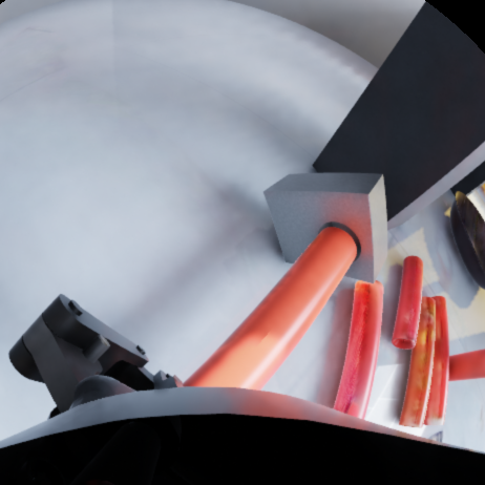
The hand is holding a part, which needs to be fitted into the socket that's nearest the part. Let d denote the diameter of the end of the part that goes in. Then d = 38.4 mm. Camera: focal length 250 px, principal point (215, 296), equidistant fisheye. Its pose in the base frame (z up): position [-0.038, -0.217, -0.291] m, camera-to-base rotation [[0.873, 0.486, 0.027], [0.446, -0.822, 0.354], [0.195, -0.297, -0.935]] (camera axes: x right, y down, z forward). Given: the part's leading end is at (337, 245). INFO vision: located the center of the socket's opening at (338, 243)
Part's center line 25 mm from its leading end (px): (325, 261)
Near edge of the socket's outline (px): (350, 228)
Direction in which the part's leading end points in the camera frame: [0.68, -0.65, 0.33]
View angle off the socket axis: 41°
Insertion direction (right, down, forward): [0.69, -0.64, 0.35]
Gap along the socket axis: 0.0005 m
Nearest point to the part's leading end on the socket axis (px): (338, 243)
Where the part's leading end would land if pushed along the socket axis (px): (337, 244)

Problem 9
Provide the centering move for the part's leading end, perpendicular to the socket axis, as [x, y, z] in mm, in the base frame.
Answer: [-0.4, 0.1, 2.0]

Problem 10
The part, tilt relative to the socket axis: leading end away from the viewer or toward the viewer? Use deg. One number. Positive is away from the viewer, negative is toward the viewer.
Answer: -1

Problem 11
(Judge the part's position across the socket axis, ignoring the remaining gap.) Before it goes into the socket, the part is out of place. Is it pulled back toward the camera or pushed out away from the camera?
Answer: Pushed out

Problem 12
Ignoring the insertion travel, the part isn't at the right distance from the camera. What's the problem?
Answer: It's too far from the camera.

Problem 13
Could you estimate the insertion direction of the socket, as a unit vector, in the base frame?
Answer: [0.30, 0.95, 0.00]

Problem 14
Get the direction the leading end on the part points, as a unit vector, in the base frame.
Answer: [0.29, 0.96, 0.02]
